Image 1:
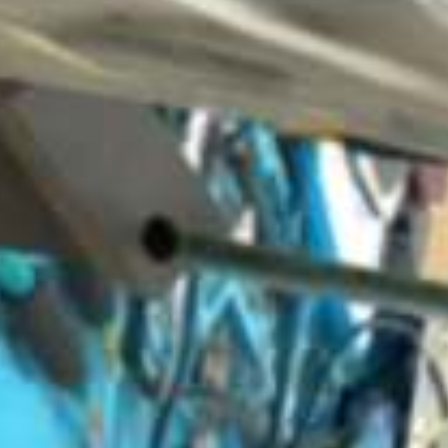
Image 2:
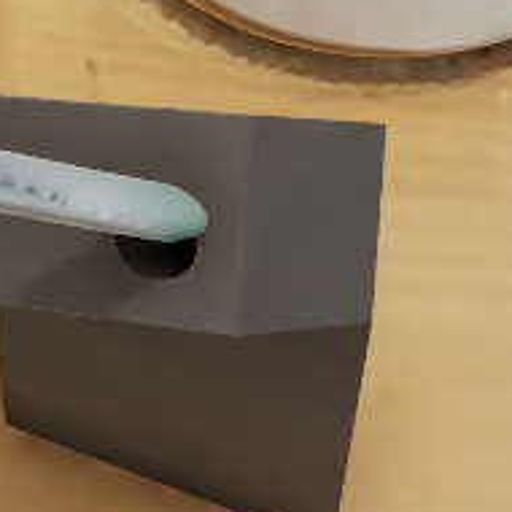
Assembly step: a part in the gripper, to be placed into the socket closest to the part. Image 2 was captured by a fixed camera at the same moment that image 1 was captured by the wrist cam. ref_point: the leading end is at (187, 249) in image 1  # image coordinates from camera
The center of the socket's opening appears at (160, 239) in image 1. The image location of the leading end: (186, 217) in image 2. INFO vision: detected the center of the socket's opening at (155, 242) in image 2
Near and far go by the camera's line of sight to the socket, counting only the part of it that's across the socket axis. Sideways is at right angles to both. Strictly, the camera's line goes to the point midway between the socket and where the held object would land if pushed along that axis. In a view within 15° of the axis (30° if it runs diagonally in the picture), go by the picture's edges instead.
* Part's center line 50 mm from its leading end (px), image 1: (370, 293)
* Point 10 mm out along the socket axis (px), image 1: (188, 257)
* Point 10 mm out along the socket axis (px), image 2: (82, 244)
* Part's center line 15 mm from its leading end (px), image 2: (63, 192)
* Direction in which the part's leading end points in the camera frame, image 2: [0.55, 0.19, 0.81]
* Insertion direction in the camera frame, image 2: [0.49, 0.06, 0.87]
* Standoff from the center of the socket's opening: 1.6 mm
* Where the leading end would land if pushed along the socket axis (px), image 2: (197, 217)
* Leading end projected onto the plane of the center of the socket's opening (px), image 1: (183, 246)
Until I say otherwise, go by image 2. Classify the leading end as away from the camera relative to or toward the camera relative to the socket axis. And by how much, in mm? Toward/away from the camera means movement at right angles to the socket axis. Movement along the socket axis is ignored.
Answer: Toward, 4.1 mm
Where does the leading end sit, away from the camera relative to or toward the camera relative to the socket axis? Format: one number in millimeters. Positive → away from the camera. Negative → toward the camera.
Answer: -4.1
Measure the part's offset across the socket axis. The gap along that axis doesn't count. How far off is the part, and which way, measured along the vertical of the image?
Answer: 1.9 mm toward the top
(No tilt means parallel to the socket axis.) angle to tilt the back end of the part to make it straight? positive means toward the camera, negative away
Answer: +5°
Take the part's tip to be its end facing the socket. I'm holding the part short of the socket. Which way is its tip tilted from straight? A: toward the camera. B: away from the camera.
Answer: A
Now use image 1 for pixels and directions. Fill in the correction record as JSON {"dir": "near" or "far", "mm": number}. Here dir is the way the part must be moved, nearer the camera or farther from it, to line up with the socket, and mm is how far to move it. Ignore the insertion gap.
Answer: {"dir": "near", "mm": 4.4}
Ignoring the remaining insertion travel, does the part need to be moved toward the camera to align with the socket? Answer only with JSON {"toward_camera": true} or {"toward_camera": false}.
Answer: {"toward_camera": true}
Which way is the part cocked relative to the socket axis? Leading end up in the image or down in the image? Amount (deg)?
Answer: Down, 9°
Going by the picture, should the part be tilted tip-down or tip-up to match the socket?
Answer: tip-up
